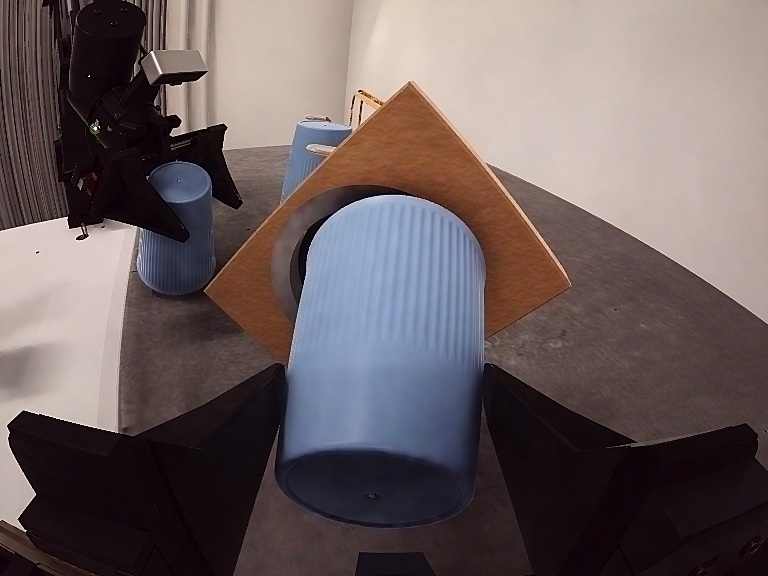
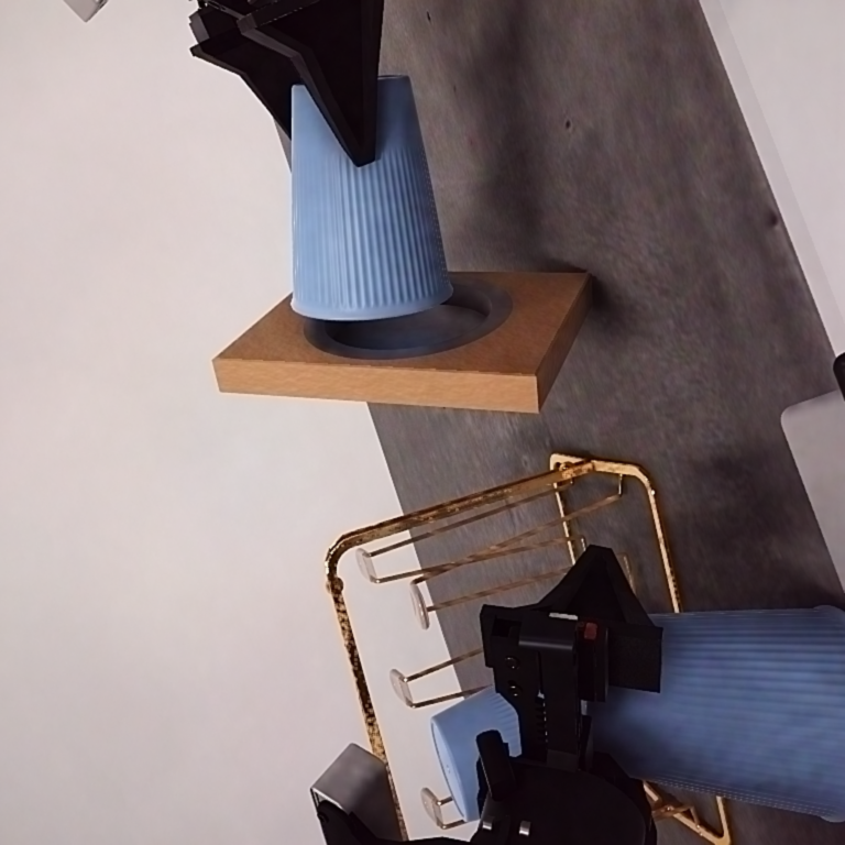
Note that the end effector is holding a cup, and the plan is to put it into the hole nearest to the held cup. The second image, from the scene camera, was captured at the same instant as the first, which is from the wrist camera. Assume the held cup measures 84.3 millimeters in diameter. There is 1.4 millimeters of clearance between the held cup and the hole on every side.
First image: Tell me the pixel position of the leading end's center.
(395, 277)
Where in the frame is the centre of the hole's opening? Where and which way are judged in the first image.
(370, 289)
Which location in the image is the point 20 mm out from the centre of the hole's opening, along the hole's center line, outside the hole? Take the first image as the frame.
(362, 311)
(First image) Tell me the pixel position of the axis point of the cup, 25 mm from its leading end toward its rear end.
(391, 311)
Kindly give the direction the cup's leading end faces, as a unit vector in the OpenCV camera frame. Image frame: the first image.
[0.08, -0.59, 0.80]
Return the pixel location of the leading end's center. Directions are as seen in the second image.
(372, 297)
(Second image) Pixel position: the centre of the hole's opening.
(407, 313)
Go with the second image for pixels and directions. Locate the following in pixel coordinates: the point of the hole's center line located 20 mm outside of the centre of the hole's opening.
(402, 277)
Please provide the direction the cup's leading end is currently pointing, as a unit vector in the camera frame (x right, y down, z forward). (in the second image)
[0.07, 0.92, 0.38]
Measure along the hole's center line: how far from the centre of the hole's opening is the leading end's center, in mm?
8 mm
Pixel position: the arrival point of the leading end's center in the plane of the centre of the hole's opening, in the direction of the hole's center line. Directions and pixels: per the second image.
(374, 312)
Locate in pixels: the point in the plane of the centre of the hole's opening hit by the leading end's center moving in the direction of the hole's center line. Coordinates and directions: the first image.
(397, 269)
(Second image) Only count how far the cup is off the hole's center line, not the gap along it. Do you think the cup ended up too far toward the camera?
No
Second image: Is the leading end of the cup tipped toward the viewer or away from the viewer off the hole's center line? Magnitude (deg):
6° toward
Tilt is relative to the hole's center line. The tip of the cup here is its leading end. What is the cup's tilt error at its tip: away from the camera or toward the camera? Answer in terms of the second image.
The tip is off by 6° toward the camera.
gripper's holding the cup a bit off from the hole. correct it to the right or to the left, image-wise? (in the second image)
to the right
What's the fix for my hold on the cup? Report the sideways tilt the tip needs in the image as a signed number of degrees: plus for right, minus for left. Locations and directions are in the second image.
3°
